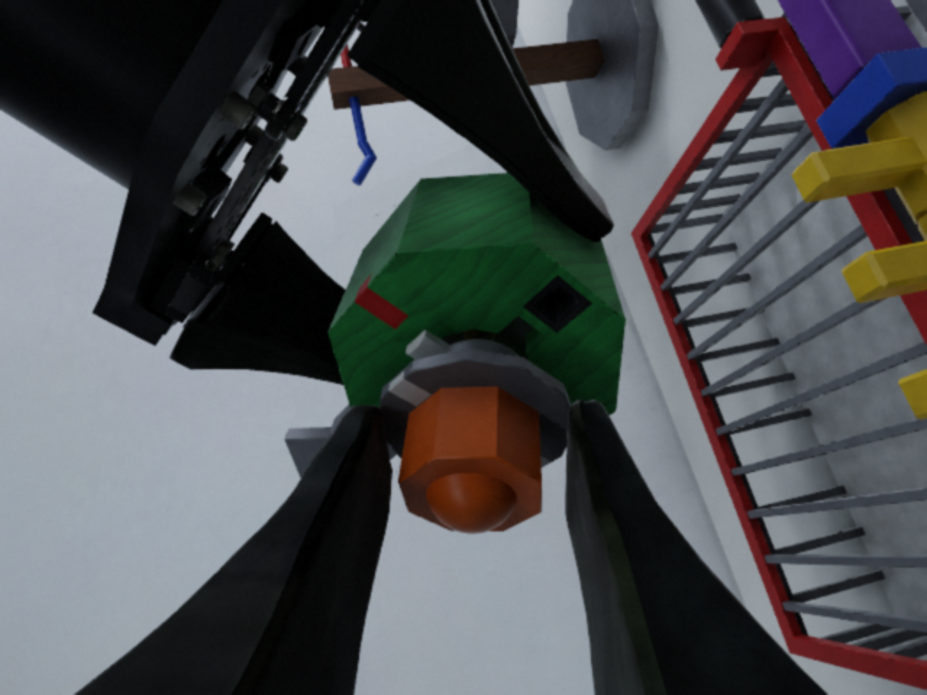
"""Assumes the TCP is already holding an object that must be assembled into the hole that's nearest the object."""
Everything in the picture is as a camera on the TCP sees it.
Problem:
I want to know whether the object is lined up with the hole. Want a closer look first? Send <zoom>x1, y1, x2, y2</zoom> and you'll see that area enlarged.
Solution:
<zoom>310, 230, 710, 630</zoom>
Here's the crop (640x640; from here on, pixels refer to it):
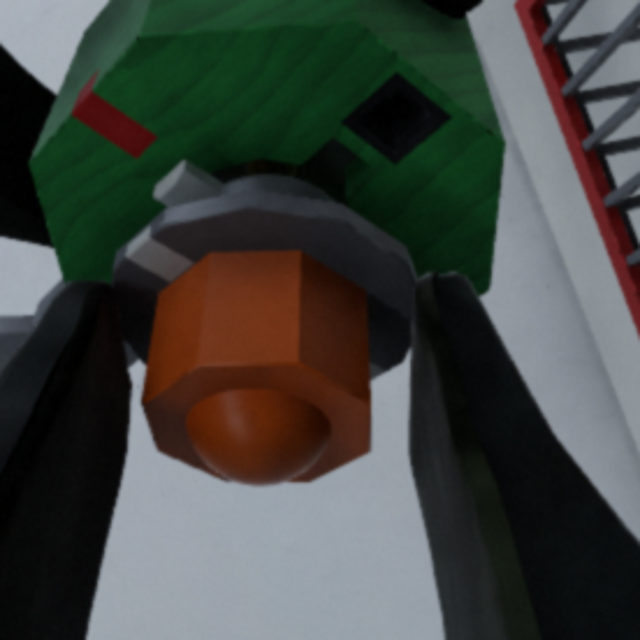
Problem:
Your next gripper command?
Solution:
Swing the object's back end 7° towards the camera, pivoting on its leading end. Shift the object 3 mm away from the camera. Then guide it straight in.
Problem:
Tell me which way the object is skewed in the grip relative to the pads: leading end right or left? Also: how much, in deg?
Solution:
Right, 1°
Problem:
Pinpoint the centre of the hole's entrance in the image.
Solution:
[268, 229]
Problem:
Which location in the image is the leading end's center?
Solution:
[269, 227]
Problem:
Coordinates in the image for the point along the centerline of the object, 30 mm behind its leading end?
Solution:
[259, 414]
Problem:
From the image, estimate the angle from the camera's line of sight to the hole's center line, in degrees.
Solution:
40°
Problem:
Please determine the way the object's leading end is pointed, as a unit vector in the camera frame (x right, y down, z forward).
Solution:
[0.06, -0.70, 0.71]
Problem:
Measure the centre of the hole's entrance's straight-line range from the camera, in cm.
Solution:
13.1 cm
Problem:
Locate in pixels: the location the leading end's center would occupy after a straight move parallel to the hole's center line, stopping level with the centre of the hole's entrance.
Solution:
[270, 212]
